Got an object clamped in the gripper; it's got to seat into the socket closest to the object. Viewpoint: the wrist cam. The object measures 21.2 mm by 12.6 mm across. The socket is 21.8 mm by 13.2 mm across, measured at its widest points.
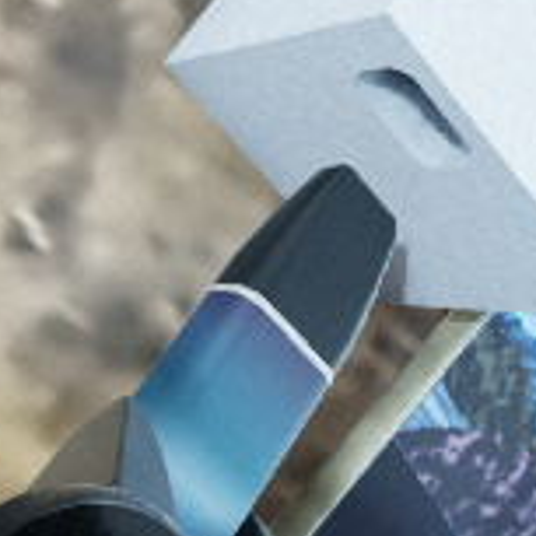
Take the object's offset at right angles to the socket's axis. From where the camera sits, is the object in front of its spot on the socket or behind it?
behind
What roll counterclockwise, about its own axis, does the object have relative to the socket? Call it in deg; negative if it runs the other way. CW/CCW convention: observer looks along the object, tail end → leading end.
+0.6
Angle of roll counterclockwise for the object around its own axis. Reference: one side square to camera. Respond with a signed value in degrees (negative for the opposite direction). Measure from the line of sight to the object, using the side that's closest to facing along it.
-31.2
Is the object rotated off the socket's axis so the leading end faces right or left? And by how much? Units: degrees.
right, 0.1 degrees
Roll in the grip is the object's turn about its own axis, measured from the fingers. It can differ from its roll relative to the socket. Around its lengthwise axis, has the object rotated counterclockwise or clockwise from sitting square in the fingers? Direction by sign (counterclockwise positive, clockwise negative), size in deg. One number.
-0.8
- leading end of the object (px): (364, 194)
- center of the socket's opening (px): (414, 120)
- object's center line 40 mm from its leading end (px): (220, 408)
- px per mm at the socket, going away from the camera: 3.4
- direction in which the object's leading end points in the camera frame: [0.56, -0.71, 0.42]
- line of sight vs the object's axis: 61.6 degrees
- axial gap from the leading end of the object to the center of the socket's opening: 14.2 mm
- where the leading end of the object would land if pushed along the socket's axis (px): (410, 127)
